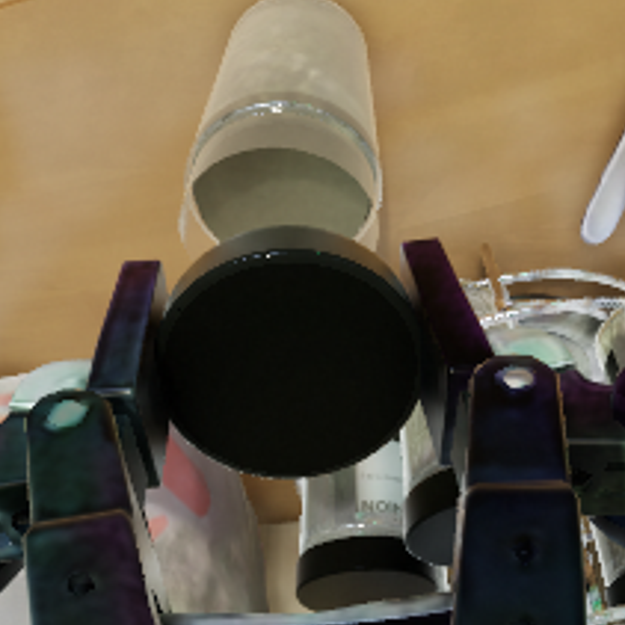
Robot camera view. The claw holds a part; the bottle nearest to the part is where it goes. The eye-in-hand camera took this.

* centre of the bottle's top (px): (281, 199)
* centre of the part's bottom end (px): (288, 342)
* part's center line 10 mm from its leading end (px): (289, 370)
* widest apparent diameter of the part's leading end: 253 px
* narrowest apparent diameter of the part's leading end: 217 px
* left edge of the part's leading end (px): (161, 331)
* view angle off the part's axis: 28°
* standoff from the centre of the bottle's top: 34.8 mm
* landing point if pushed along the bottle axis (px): (297, 227)
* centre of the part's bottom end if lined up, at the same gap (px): (269, 312)
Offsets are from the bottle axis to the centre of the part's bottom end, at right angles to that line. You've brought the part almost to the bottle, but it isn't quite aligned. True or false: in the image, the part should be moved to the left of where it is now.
True
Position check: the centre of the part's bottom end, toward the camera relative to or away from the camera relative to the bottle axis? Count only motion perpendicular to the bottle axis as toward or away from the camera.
away
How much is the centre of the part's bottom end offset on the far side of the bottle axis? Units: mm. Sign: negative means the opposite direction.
7.1
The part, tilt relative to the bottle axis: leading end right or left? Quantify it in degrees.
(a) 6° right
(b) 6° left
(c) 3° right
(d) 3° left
d
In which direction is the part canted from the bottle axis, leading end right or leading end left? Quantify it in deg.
left, 3°
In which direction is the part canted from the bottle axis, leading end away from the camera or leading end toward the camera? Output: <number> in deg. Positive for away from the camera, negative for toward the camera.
18
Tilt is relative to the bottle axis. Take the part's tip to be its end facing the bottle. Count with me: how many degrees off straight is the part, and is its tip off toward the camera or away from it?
18 degrees, away from the camera.
